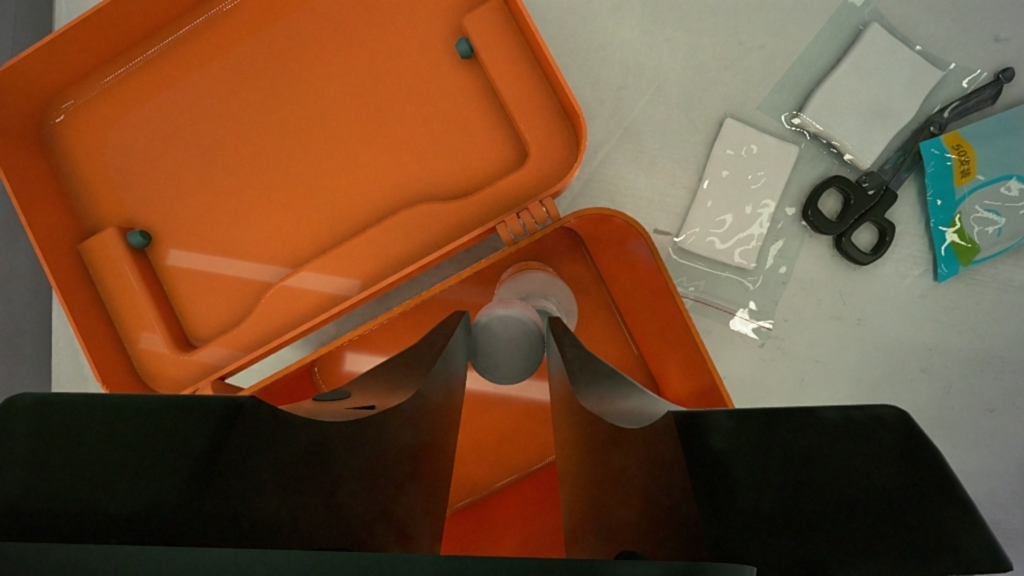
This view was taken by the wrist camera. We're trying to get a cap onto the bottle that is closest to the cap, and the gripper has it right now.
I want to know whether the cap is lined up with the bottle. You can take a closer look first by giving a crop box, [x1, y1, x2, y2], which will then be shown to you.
[390, 210, 590, 410]
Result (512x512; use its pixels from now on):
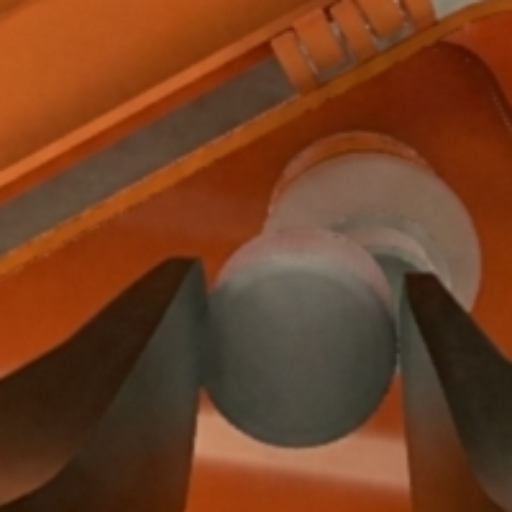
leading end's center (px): [301, 317]
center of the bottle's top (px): [379, 311]
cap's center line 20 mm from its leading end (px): [295, 353]

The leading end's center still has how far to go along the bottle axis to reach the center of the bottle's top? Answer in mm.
Unclear from nearly end-on: probably 6 to 25 mm. A look from the side would settle it.
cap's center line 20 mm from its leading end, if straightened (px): [299, 355]
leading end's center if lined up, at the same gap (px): [386, 341]
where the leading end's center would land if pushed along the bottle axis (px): [303, 289]

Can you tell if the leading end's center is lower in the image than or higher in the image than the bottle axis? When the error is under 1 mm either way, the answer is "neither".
higher

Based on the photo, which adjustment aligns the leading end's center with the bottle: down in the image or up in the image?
down

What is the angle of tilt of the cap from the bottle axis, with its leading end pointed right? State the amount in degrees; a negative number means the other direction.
1
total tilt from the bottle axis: 2 deg
